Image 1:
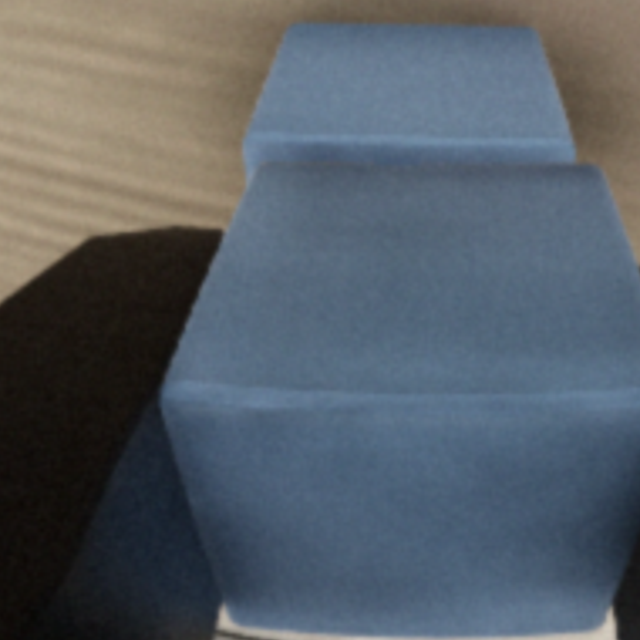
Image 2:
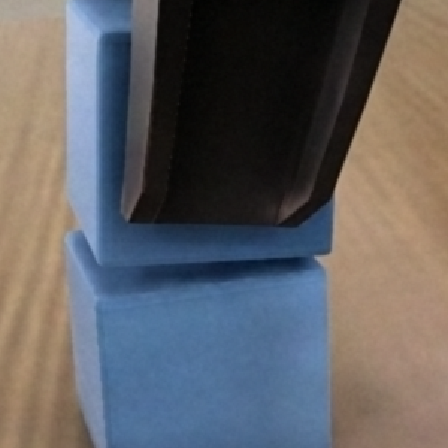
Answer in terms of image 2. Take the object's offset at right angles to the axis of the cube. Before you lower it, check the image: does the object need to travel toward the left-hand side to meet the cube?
Yes

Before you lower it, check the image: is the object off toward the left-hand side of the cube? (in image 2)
No

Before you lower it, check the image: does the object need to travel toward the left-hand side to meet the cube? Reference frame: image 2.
Yes

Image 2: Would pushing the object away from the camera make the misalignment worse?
No

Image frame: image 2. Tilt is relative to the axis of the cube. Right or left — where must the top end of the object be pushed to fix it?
It must be pushed to the left.

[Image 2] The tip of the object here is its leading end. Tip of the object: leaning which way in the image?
Left
